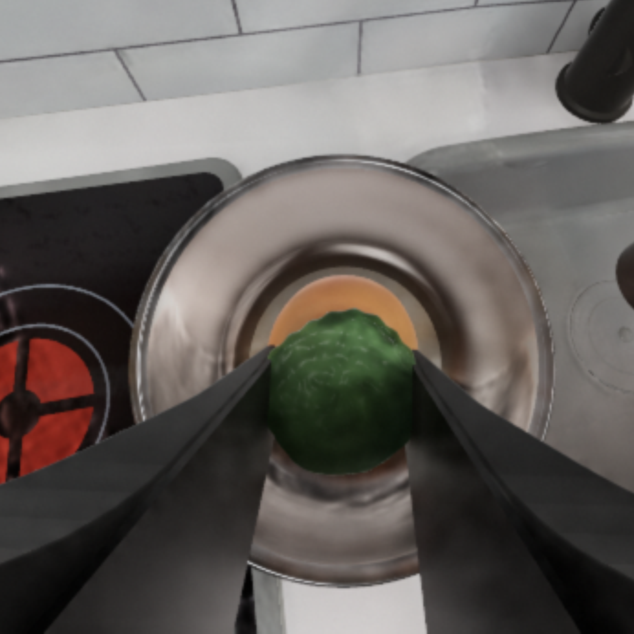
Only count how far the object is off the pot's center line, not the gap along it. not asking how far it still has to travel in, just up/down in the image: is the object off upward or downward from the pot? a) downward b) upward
a

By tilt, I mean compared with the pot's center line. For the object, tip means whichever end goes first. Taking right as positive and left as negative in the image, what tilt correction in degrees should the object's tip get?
-2.5°

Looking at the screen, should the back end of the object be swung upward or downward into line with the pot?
upward

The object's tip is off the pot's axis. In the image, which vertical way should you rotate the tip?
Down

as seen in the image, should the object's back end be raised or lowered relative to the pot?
it should be raised.
